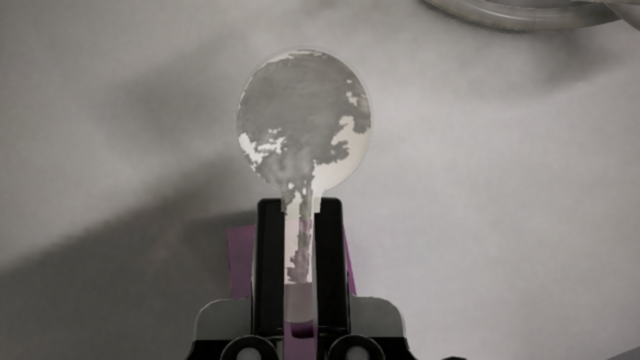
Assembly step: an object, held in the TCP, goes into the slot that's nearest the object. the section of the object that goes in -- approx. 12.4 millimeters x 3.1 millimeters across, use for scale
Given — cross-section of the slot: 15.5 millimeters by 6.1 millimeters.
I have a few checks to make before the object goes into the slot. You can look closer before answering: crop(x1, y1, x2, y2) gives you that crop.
crop(210, 220, 350, 360)
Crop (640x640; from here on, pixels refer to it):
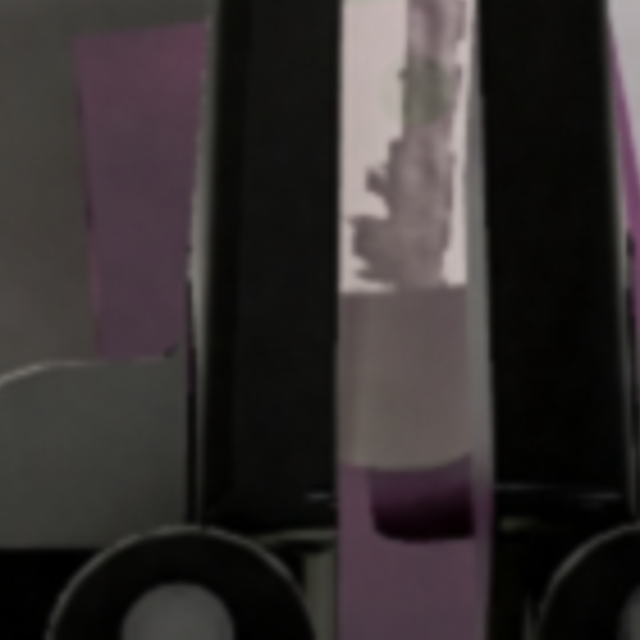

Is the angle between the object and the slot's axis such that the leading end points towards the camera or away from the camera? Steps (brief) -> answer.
Leading end at x=392, y=456
50 mm back along its center line: x=409, y=114
If it were straight, that would be at x=411, y=202
The difference has a component of 89.6 px away from the camera
At about 16.14 px/mm, that's 89.6 / 16.14 = 5.6 mm
Its tail end leans asin(5.6 / 50) = 6° that way, so its leading end points towards the camera
Answer: towards

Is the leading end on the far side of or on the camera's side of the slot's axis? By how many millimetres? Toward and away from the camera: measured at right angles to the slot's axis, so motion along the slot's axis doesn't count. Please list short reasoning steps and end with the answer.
Leading end at x=392, y=456, slot at x=475, y=495
Gap along the axis ≈ 2.4 mm
Pushed straight in, it lands at x=391, y=466
Its miss has a component of 18.7 px away from the camera
Scale that way ≈ 13.46 px/mm
Offset = 18.7 / 13.46 = 1.4 mm
Answer: 1.4 mm to the far side

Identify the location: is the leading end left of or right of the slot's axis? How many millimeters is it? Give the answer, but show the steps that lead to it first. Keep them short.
Leading end at x=392, y=456, slot at x=475, y=495
Gap along the axis ≈ 2.4 mm
Pushed straight in, it lands at x=391, y=466
Its miss has a component of 86.6 px left
Scale that way ≈ 13.63 px/mm
Offset = 86.6 / 13.63 = 6.4 mm
Answer: 6.4 mm left

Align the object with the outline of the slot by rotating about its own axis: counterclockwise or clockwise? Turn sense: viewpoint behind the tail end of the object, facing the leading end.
counterclockwise

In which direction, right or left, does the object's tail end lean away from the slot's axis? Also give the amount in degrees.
1 deg left

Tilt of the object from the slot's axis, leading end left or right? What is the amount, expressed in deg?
1 deg right

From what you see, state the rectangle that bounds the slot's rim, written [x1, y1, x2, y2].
[367, 443, 581, 542]

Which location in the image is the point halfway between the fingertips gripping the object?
x=408, y=7

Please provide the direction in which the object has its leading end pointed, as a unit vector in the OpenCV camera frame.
[-0.05, 0.58, 0.81]

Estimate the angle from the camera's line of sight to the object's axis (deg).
23
